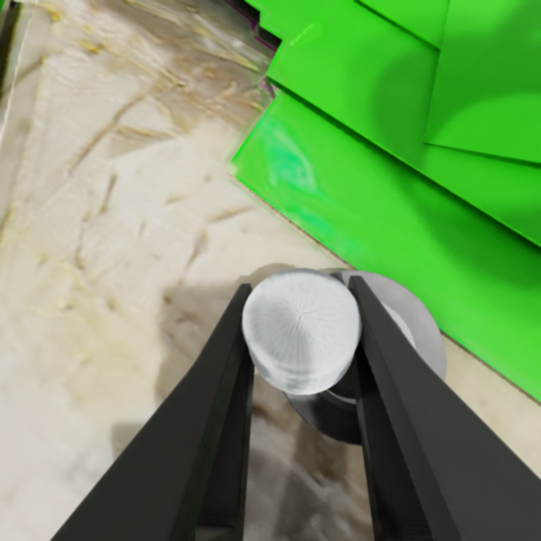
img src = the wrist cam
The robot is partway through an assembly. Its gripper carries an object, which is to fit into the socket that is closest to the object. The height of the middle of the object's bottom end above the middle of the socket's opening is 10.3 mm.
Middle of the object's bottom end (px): [300, 339]
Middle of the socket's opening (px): [357, 351]
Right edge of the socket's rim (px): [408, 351]
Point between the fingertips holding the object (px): [299, 289]
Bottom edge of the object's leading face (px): [302, 394]
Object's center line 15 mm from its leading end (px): [300, 318]
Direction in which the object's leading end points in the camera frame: [0.09, 0.57, 0.82]
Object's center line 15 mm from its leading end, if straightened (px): [301, 337]
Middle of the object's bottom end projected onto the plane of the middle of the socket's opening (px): [299, 340]

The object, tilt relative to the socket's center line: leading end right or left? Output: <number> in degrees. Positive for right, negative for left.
0.5

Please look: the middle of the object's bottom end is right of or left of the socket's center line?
Left

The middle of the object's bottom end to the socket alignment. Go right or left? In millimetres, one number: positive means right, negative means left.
19.0

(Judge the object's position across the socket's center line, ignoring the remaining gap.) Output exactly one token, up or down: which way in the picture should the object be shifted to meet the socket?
down

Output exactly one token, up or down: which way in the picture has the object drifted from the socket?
up

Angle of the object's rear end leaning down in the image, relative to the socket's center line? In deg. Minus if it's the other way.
-19.1

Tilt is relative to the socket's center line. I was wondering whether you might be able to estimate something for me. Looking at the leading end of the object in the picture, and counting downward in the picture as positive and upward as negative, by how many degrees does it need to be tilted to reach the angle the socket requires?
-19.1°
